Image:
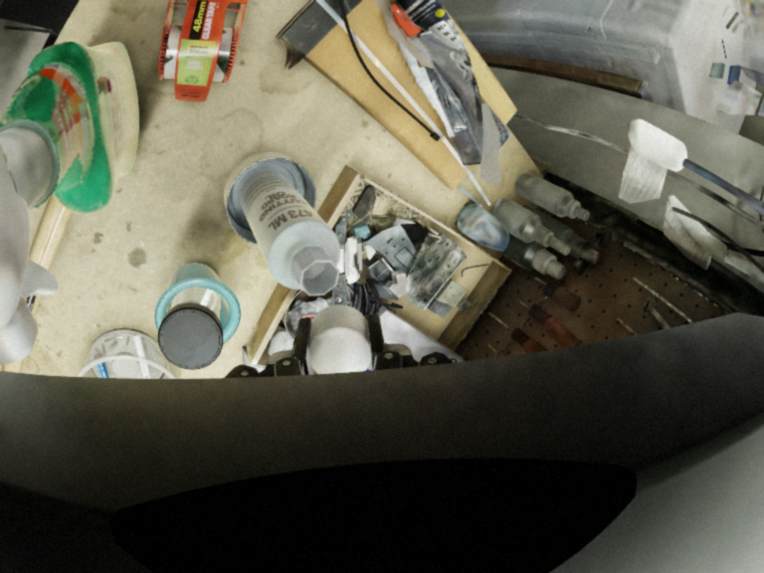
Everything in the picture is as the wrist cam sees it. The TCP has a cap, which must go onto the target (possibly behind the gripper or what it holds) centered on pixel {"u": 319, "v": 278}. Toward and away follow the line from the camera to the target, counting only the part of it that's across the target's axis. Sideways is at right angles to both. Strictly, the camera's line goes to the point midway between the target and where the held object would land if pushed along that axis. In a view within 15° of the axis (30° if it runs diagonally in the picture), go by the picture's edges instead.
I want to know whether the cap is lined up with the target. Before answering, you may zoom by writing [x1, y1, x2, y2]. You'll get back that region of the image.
[270, 200, 430, 360]
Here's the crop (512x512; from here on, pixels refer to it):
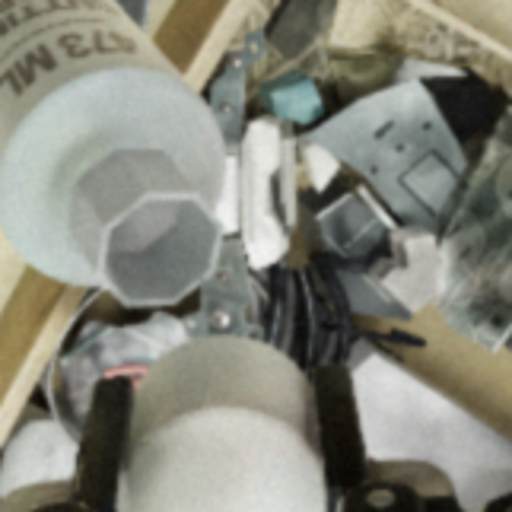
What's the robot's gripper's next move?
Tilt the cap's back end 15.3 deg right and 19.4 deg away from the camera, pivoting on its leading end. Shift the cap 7 mm right and 9 mm towards the camera. Then push it straight on.
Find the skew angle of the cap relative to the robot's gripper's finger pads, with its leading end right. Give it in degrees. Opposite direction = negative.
0.2
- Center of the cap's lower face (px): [224, 417]
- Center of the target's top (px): [160, 251]
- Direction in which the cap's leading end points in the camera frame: [-0.09, -0.39, 0.91]
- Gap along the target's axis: 39 mm
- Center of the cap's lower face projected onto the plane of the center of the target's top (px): [150, 300]
